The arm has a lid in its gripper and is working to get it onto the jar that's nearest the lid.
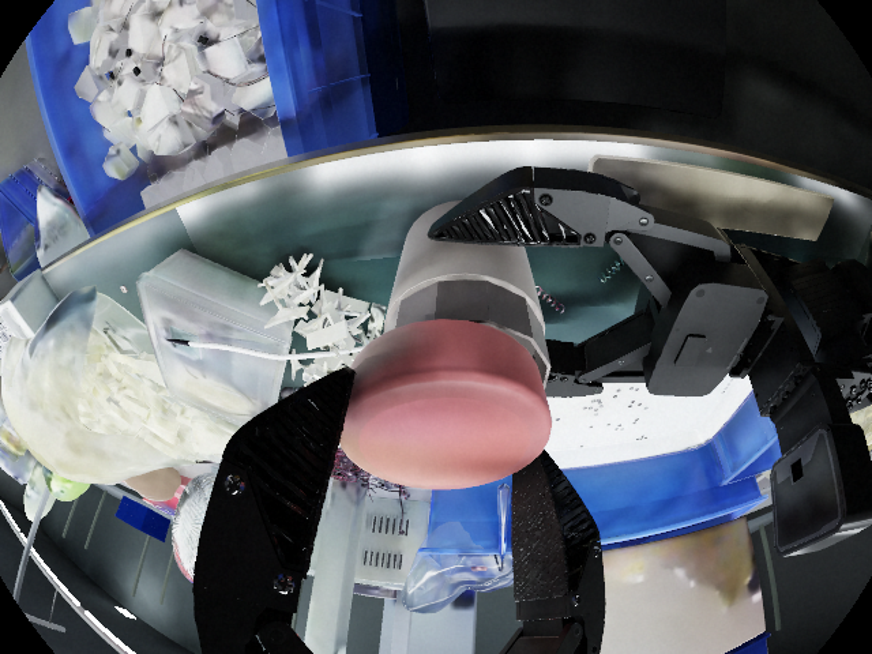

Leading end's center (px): (443, 394)
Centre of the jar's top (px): (464, 382)
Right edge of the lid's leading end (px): (537, 390)
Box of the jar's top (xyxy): [378, 320, 550, 425]
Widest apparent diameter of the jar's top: 172 px
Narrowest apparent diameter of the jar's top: 105 px
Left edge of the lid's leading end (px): (348, 393)
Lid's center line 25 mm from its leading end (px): (444, 446)
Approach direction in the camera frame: [0.06, -0.69, 0.72]
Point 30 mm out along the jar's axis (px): (462, 447)
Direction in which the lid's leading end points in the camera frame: [-0.01, -0.63, 0.77]
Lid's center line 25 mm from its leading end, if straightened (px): (439, 448)
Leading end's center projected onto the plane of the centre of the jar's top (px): (444, 383)
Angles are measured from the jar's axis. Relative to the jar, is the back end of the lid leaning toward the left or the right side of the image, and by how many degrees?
Toward the right side, 4.1 degrees
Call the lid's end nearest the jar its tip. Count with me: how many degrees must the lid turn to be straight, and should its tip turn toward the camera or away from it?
4.4 degrees, toward the camera.
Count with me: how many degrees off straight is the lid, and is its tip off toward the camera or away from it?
4.4 degrees, away from the camera.
